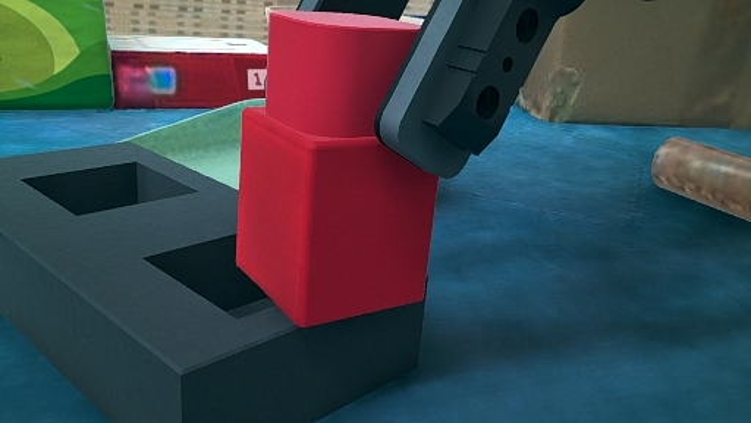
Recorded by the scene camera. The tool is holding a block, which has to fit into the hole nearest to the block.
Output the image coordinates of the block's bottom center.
(328, 283)
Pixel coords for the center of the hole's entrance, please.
(255, 265)
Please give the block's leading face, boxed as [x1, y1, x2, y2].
[235, 247, 425, 329]
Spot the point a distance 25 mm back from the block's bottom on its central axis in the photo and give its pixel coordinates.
(336, 177)
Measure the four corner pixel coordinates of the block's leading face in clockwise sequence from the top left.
(235, 267), (350, 247), (425, 300), (299, 329)
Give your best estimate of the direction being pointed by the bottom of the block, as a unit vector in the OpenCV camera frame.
[-0.09, 0.94, 0.33]
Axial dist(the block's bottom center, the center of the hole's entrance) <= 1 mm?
Yes
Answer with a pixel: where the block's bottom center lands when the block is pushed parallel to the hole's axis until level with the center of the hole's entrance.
(328, 284)
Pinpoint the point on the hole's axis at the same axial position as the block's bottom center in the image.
(255, 264)
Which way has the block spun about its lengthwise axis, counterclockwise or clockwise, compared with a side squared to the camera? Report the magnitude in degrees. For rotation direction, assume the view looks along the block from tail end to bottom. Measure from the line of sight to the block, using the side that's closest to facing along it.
Counterclockwise, 32°
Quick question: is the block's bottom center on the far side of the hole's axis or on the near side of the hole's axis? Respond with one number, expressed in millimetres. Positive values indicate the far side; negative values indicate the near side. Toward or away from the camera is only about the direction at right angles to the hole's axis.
-9.0
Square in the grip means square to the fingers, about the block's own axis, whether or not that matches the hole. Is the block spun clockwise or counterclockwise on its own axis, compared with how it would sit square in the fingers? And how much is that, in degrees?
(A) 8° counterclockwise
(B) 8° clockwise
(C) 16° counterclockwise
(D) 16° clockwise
B
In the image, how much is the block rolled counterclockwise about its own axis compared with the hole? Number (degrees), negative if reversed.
-13
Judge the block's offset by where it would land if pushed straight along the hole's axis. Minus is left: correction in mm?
-16.9 mm
